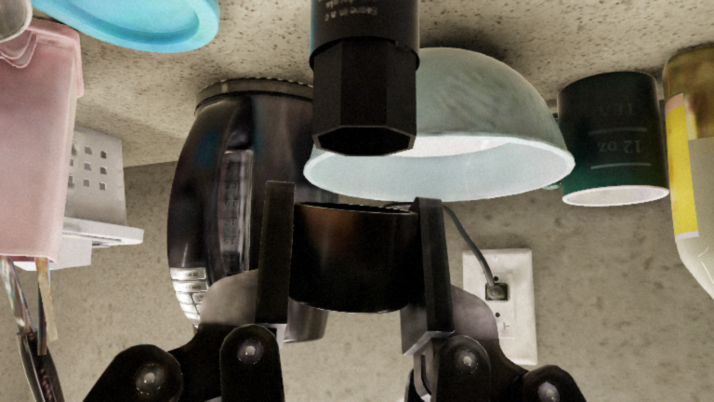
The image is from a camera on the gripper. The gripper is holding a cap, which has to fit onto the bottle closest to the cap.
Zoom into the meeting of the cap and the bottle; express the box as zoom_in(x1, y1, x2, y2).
zoom_in(240, 60, 490, 310)
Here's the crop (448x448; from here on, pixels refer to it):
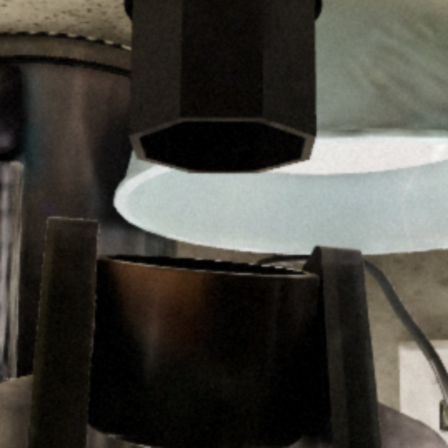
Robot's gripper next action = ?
Tilt the cap's back end 4.9° to the right and 13.9° toward the viewer, pivoting on its leading end. Shift the cap 2.1 mm to the right and 5.7 mm toward the viewer. Then guide it straight on.
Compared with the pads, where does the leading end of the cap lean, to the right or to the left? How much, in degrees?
0.8° left
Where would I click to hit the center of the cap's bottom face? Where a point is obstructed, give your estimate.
(207,263)
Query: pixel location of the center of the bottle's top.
(222,148)
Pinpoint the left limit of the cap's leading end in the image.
(94,251)
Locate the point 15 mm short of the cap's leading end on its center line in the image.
(197,362)
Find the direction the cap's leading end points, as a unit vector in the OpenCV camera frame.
[0.10, -0.99, -0.05]
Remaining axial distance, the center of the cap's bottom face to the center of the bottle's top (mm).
16.0 mm
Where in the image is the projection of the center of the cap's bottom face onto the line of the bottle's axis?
(221,256)
